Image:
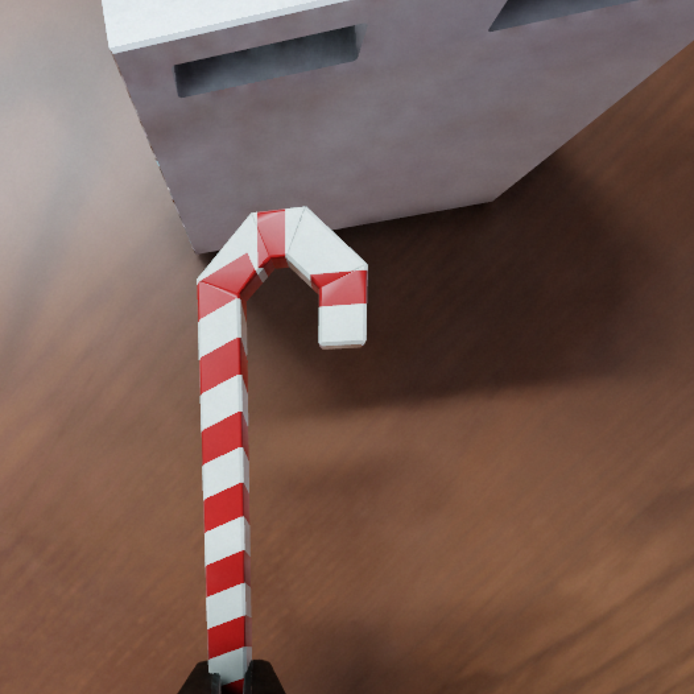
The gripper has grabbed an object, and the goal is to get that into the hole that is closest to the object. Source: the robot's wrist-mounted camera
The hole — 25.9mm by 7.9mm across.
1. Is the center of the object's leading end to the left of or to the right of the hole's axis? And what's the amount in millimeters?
0 mm

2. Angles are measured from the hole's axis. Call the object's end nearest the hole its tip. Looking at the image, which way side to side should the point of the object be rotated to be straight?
Left

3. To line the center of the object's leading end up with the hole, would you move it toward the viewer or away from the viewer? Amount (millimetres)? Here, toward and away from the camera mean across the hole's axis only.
2 mm toward

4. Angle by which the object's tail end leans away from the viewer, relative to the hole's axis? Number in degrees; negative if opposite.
-1.3

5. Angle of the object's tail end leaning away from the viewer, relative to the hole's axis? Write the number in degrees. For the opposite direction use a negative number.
-1.3

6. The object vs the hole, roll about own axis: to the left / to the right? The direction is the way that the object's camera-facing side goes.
Left

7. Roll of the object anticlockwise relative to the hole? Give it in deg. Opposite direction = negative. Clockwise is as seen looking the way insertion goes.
+8.7
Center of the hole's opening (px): x=266, y=63
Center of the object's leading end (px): x=280, y=216
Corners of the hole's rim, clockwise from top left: x=170, y=65, x=368, y=21, x=356, y=60, x=178, y=98
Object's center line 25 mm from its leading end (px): x=281, y=389
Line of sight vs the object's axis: 72.3 degrees
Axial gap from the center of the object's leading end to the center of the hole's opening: 19 mm
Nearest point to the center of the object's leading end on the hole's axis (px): x=283, y=211
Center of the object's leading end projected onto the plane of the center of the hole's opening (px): x=264, y=71
